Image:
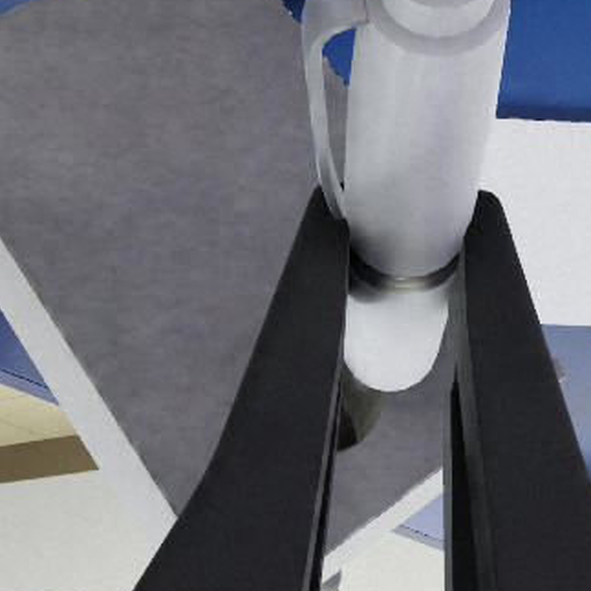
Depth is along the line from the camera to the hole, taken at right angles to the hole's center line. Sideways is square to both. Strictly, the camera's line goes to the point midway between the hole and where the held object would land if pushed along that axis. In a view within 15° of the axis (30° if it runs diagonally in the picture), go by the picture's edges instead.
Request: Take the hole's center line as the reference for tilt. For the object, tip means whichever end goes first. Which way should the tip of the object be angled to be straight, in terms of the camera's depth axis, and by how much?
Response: Toward the camera, 6°
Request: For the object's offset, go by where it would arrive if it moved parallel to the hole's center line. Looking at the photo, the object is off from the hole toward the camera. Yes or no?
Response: No
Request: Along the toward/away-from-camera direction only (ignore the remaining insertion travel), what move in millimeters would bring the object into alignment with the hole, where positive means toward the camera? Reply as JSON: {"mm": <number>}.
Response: {"mm": 2}
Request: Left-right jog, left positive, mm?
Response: 4 mm
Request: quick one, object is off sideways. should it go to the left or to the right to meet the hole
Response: to the left
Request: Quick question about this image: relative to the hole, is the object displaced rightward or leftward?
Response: It's displaced rightward.
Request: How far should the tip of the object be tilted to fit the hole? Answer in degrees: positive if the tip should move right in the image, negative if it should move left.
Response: -6°
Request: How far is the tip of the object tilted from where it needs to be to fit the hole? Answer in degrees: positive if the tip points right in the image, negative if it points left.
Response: +6°
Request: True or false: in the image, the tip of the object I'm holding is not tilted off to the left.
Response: True
